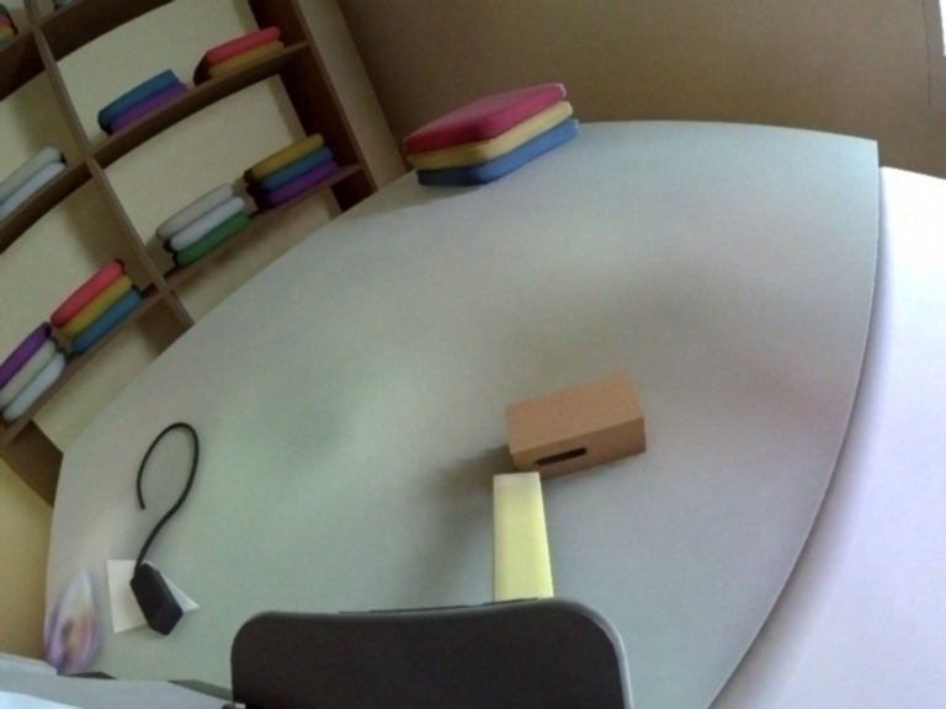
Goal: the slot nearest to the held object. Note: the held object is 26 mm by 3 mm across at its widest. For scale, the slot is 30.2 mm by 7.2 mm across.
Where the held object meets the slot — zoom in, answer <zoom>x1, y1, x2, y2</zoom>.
<zoom>390, 350, 630, 590</zoom>
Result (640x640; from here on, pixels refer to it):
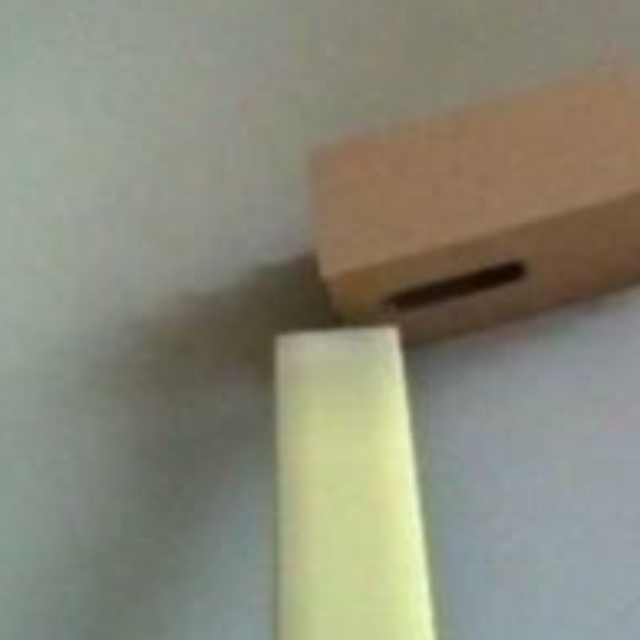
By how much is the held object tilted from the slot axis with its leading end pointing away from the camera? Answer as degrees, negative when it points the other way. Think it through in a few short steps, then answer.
Leading end at (335, 335)
50 mm back along its center line: (346, 518)
If it were straight, that would be at (360, 546)
The difference has a component of 24.5 px towards the camera
At about 2.36 px/mm, that's 24.5 / 2.36 = 10.4 mm
Its rear end leans asin(10.4 / 50) = 12° that way, so its leading end points away from the camera
So: 12
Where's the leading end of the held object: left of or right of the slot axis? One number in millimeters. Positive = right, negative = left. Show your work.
Leading end at (335, 335), slot at (455, 287)
Gap along the axis ≈ 3.9 mm
Pushed straight in, it lands at (333, 321)
Its miss has a component of 126.0 px left
Scale that way ≈ 4.74 px/mm
Offset = 126.0 / 4.74 = 26.6 mm
So: -26.6
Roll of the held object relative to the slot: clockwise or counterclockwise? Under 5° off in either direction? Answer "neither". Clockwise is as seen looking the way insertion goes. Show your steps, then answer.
Across its leading end, its midline runs from (273, 339) to (396, 331)
Matched to the slot, that would run from (276, 349) to (395, 321)
So it's rolled about 13° clockwise
So: Clockwise
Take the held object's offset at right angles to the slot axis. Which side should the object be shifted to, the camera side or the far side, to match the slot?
The camera side, 4.2 mm.
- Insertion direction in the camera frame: [-0.03, -0.61, 0.79]
